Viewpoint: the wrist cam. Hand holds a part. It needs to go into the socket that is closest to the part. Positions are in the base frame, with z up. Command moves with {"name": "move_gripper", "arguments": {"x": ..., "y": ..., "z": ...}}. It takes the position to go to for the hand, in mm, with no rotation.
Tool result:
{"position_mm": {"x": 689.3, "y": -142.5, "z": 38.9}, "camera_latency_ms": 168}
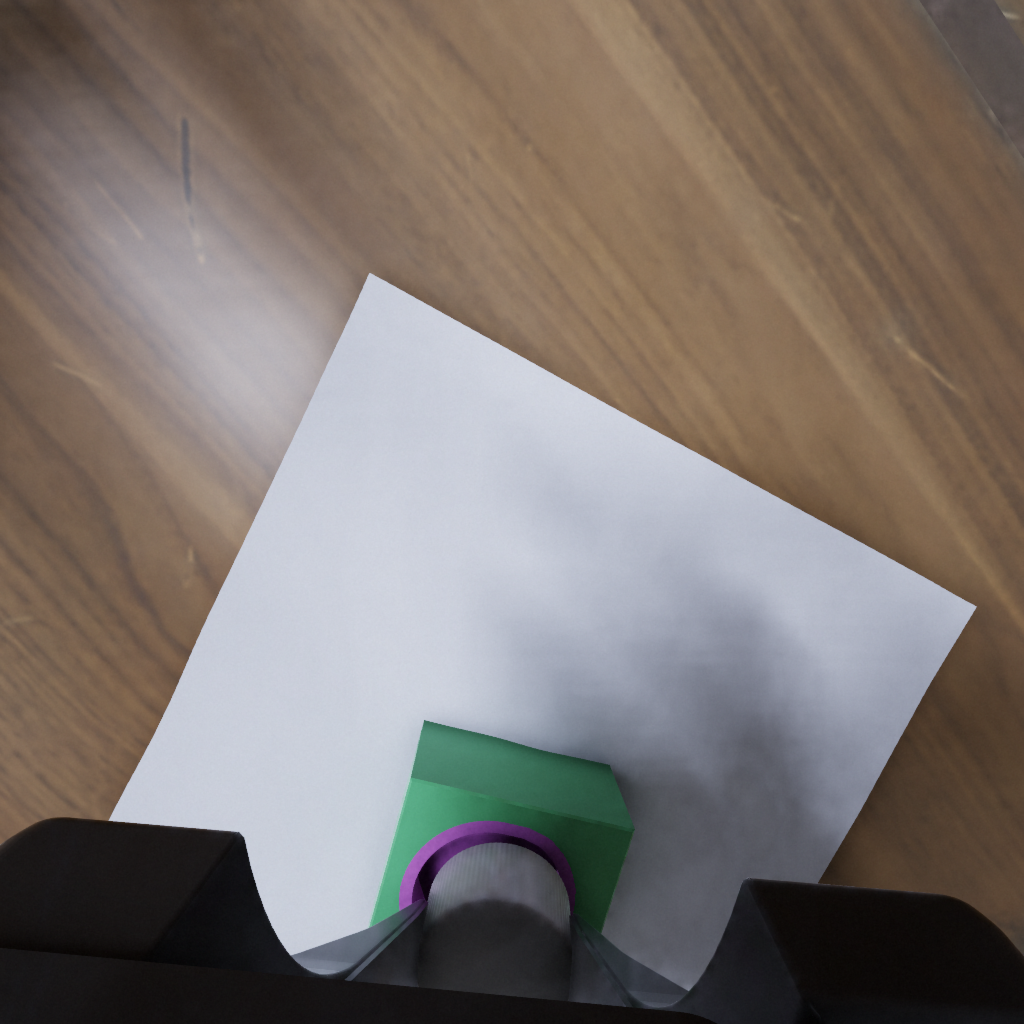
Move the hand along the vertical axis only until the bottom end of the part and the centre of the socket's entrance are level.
{"name": "move_gripper", "arguments": {"x": 689.3, "y": -142.5, "z": 37.2}}
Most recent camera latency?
168 ms
